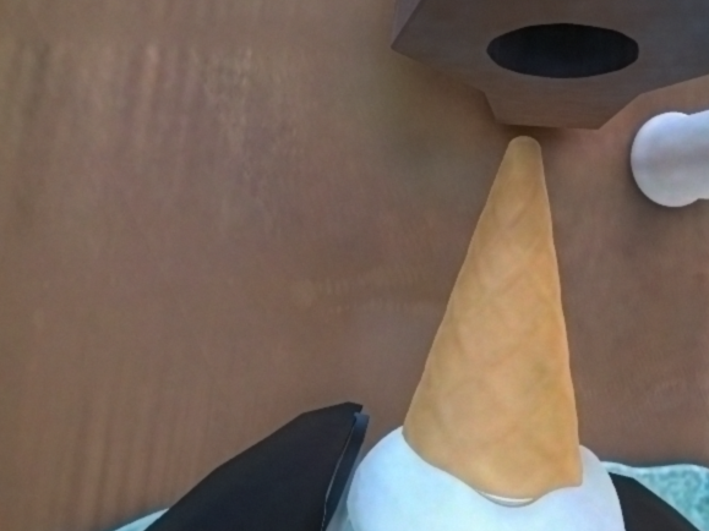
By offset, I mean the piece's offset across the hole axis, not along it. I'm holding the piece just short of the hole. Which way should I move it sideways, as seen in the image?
Right.

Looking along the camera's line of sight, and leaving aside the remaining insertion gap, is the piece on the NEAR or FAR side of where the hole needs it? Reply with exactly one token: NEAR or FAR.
FAR

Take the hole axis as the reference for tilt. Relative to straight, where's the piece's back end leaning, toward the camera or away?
It's leaning toward the camera.
